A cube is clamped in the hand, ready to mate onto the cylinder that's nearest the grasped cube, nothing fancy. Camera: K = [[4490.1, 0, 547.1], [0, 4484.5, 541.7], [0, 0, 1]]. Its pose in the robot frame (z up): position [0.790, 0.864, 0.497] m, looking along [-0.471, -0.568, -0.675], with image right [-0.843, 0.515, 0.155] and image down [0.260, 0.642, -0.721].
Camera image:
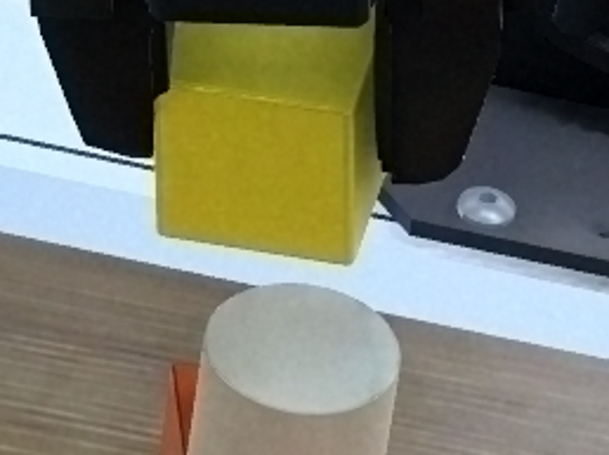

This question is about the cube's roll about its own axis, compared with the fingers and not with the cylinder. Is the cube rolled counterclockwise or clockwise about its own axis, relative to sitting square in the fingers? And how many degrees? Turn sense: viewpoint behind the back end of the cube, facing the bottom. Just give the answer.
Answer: clockwise, 11 deg

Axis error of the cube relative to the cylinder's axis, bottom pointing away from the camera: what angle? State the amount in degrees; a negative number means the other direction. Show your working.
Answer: If it were straight, the cube would be seen about 51° from end-on
It's seen about 50° from end-on
Its back end leans 51 - 50 = 1° toward the camera, so its bottom points away from the camera
Answer: 1

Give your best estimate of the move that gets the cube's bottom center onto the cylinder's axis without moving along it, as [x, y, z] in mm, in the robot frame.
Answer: [-4.5, 6.3, 0.0]

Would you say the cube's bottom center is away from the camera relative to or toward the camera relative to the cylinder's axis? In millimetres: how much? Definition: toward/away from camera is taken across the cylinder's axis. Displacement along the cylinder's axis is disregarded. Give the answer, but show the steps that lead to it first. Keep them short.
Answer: Bottom at x=277, y=189, cylinder at x=303, y=346
Gap along the axis ≈ 26.7 mm
Pushed straight on, it lands at x=257, y=327
Its miss has a component of 11.4 px away from the camera
Scale that way ≈ 4.33 px/mm
Offset = 11.4 / 4.33 = 2.6 mm
Answer: away, 2.6 mm

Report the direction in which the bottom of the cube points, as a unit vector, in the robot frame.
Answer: [-0.12, 0.04, -0.99]

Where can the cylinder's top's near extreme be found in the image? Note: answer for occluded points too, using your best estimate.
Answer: x=293, y=411

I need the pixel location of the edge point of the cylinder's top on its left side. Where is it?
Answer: x=204, y=330

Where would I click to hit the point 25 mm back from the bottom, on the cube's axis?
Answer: x=276, y=55

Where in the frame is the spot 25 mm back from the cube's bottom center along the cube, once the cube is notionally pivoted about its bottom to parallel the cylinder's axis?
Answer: x=297, y=53
